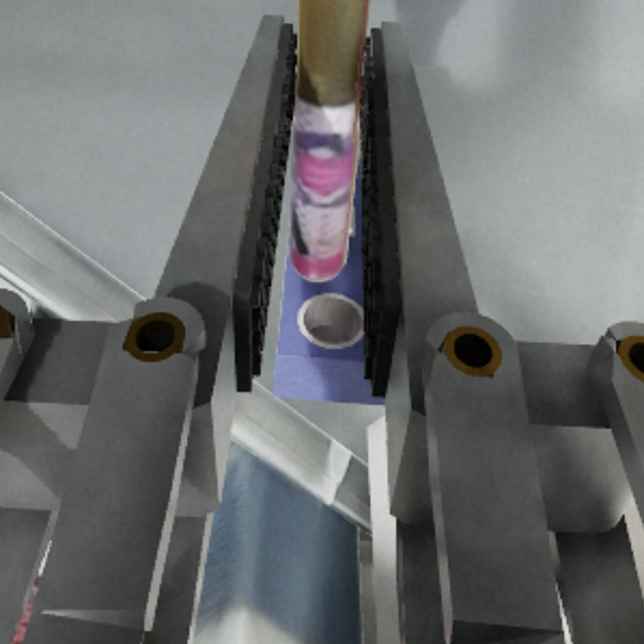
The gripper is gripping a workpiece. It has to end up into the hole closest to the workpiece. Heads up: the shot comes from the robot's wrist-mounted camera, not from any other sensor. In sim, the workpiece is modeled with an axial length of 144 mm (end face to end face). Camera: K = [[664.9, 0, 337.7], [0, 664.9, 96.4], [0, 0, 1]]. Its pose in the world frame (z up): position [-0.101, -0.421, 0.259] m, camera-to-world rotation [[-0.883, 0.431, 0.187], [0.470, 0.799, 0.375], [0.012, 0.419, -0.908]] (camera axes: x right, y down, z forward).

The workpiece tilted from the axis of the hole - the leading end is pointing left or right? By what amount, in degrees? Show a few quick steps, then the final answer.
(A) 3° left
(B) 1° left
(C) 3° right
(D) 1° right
Leading end at (317, 265)
50 mm back along its center line: (324, 151)
If it were straight, that would be at (336, 150)
The difference has a component of 11.5 px left
At about 4.13 px/mm, that's 11.5 / 4.13 = 2.8 mm
Its tail end leans asin(2.8 / 50) = 3° that way, so its leading end points right
So: C
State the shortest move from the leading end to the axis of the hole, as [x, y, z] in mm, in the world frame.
[-5.5, 4.8, 2.5]
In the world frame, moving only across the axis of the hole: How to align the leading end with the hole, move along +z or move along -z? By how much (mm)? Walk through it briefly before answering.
Move right ≈ 7.5 mm, along [-0.79, 0.60, 0.12]
Move to the far side ≈ -1.7 mm, along [-0.28, -0.18, -0.94]
z: 7.5 × 0.12 + -1.7 × -0.94 = 2.5 mm
So: +z, 2.5 mm
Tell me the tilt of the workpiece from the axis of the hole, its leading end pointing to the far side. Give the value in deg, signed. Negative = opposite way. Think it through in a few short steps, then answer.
If it were straight, the workpiece would be seen about 33° from end-on
It's seen about 32° from end-on
Its tail end leans 33 - 32 = 1° to the near side, so its leading end points to the far side
So: 1
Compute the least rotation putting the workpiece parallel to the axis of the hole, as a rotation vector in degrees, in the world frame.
[0, -1, -3]
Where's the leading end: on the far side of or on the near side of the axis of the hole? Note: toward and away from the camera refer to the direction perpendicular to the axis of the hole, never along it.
far side
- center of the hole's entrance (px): (332, 320)
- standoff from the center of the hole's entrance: 25.7 mm
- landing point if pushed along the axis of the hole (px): (310, 310)
